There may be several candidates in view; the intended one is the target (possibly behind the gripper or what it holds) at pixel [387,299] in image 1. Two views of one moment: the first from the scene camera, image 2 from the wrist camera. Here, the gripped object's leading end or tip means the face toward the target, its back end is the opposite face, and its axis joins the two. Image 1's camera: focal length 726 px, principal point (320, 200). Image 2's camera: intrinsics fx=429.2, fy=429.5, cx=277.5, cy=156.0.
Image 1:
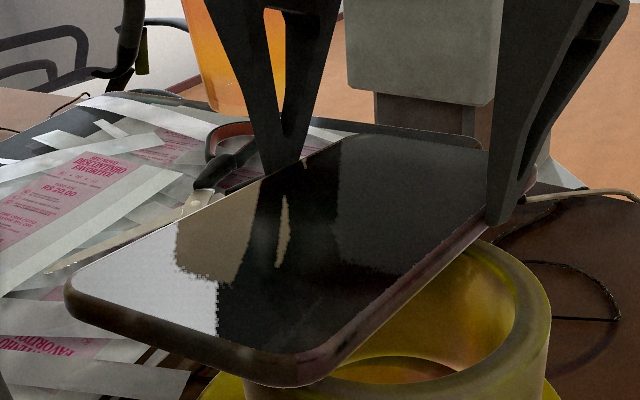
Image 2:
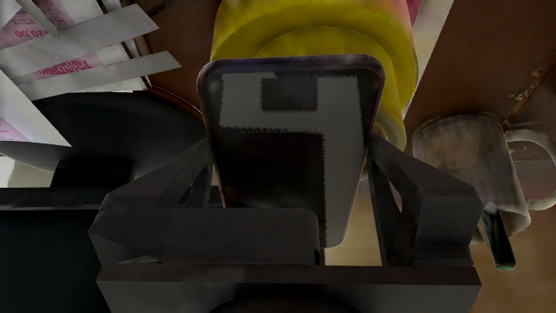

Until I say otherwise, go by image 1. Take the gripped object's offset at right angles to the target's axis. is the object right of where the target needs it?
no
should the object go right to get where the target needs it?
yes
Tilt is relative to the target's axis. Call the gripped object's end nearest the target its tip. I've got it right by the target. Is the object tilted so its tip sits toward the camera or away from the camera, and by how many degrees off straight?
Tip toward the camera, 6°
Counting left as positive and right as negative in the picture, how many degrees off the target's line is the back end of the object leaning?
-4°
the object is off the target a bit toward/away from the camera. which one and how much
away, 13.5 mm
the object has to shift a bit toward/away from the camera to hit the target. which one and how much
toward, 13.5 mm
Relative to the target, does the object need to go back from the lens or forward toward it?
Forward toward the lens, 13.5 mm.
